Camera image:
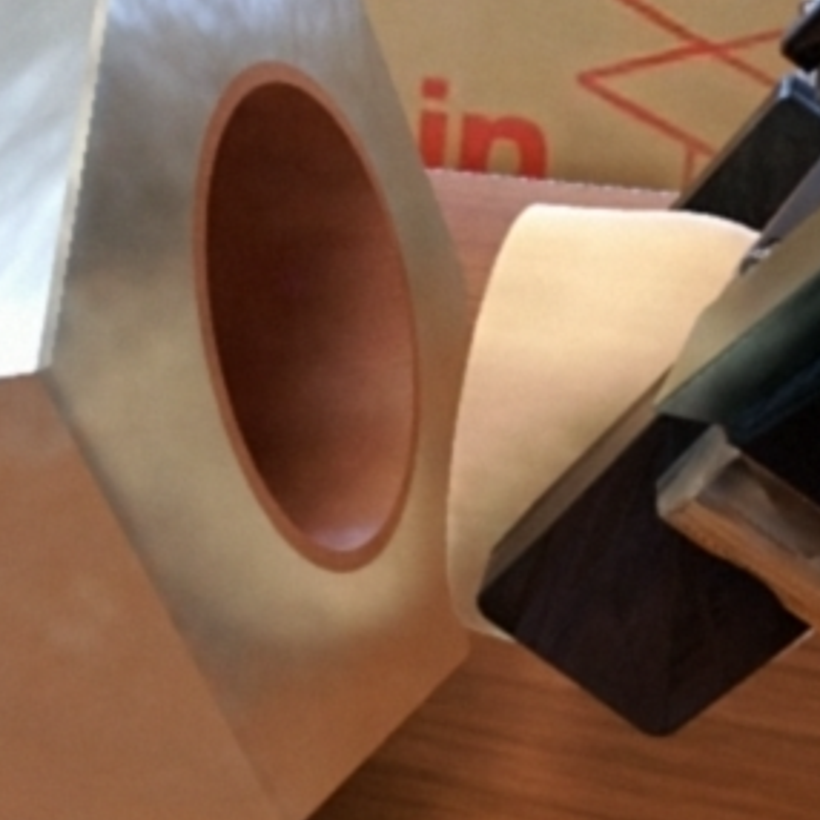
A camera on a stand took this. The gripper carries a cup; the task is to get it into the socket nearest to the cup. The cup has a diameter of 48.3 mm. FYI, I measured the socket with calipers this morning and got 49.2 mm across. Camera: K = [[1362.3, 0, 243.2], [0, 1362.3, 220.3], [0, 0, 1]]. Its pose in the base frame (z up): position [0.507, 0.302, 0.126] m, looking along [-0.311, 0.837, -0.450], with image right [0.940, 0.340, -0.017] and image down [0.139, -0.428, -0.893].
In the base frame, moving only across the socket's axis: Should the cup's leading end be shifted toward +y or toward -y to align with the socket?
-y

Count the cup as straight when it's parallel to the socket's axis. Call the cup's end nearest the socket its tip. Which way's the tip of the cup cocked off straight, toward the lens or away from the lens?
Toward

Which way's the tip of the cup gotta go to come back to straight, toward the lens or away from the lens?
Away

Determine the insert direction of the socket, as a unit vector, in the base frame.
[-0.94, 0.00, -0.35]

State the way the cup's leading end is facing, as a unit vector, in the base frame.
[-1.00, 0.07, -0.05]

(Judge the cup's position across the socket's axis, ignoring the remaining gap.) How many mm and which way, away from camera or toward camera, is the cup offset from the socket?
15 mm away from the camera.

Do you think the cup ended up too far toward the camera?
No

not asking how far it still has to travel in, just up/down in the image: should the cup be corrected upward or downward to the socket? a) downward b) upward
b

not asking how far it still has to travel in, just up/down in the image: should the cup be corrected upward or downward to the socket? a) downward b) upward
b

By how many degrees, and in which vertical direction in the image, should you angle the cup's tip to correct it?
17° down

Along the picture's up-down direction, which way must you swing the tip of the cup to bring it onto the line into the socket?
Downward

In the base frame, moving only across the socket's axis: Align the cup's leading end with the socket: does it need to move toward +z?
Yes

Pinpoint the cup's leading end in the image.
[505, 413]

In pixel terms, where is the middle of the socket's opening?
[323, 310]

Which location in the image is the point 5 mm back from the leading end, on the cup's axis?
[551, 422]

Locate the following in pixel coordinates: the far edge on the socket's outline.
[406, 307]

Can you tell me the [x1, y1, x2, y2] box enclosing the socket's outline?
[206, 81, 413, 550]

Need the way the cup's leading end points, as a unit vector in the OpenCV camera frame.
[-0.91, -0.13, 0.39]

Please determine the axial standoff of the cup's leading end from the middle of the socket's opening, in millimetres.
13 mm

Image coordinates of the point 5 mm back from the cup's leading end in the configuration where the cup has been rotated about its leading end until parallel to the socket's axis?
[550, 408]

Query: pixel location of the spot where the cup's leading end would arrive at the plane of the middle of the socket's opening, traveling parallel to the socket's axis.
[395, 426]

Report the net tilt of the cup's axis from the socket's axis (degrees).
18°
